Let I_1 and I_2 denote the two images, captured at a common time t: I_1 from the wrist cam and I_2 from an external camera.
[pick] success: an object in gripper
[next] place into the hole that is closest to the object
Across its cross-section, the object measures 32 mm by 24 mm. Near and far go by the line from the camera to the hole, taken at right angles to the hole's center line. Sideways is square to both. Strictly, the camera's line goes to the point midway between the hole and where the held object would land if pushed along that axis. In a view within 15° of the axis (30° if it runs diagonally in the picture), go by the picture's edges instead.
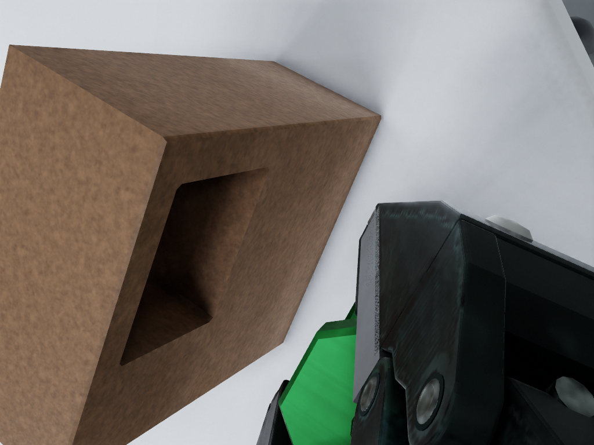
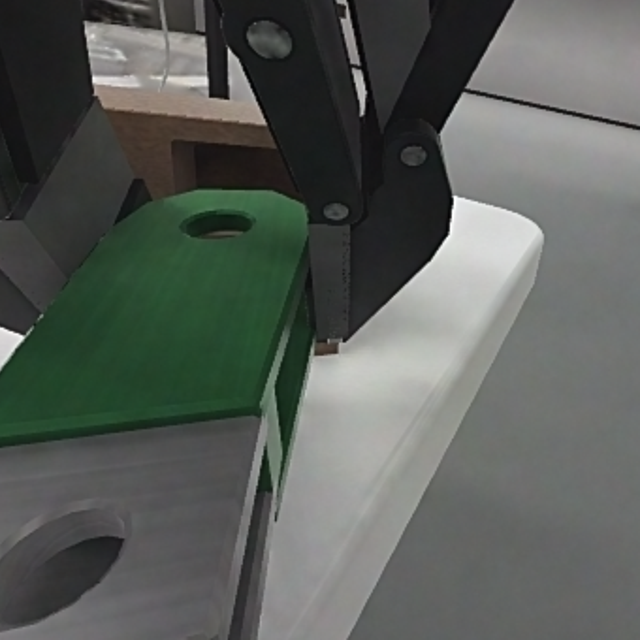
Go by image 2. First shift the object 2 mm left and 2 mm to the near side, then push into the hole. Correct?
No. Swing the object's back end 3° right and 6° to the near side, pivoting on its leading end. Turn it 4° clockwise, as seen from its back end. Then make that move, and slide it straight in.

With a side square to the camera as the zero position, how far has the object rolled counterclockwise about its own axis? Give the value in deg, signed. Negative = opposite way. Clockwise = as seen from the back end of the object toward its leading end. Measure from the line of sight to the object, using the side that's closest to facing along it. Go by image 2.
23

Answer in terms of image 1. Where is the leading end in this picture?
(328, 334)

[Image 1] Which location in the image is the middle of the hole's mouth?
(197, 263)

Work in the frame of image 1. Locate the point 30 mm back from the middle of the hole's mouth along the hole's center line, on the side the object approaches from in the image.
(348, 365)

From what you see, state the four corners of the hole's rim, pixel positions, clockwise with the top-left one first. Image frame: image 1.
(178, 184), (270, 166), (211, 320), (118, 368)

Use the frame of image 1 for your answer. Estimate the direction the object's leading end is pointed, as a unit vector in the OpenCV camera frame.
[-0.81, -0.53, 0.24]

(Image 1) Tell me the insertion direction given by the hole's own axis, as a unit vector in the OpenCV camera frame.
[-0.80, -0.48, 0.35]

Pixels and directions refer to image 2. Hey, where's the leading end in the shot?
(244, 238)

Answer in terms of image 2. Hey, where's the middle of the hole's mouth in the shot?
(250, 192)

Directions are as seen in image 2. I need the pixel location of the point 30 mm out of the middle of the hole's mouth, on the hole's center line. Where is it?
(236, 237)

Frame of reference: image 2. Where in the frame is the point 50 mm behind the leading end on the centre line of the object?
(167, 424)

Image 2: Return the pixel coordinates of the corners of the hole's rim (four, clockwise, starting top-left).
(170, 139), (319, 152), (317, 235), (178, 234)

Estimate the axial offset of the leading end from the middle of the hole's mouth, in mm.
25 mm

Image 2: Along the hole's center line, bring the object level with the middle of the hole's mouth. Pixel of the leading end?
(255, 201)

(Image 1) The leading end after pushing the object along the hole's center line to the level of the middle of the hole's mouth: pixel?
(208, 254)

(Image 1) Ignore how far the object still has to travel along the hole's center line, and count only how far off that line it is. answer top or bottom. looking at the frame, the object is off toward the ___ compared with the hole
top
